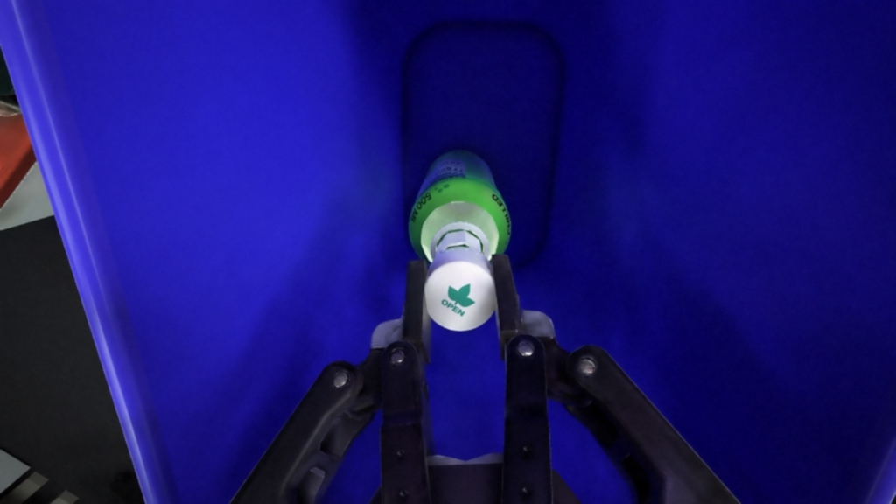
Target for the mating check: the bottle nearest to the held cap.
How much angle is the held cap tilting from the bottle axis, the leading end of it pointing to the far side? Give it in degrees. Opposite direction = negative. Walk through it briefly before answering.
Leading end at (460, 278)
20 mm back along its center line: (460, 296)
If it were straight, that would be at (460, 301)
The difference has a component of 4.5 px to the near side
At about 2.25 px/mm, that's 4.5 / 2.25 = 2.0 mm
Its back end leans asin(2.0 / 20) = 6° that way, so its leading end points to the far side
Answer: 6
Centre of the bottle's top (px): (459, 264)
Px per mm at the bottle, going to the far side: 1.8
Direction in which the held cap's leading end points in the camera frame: [0.05, -0.28, 0.96]
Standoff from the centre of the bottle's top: 20.2 mm
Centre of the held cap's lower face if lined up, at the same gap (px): (459, 282)
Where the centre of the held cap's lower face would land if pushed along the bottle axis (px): (460, 260)
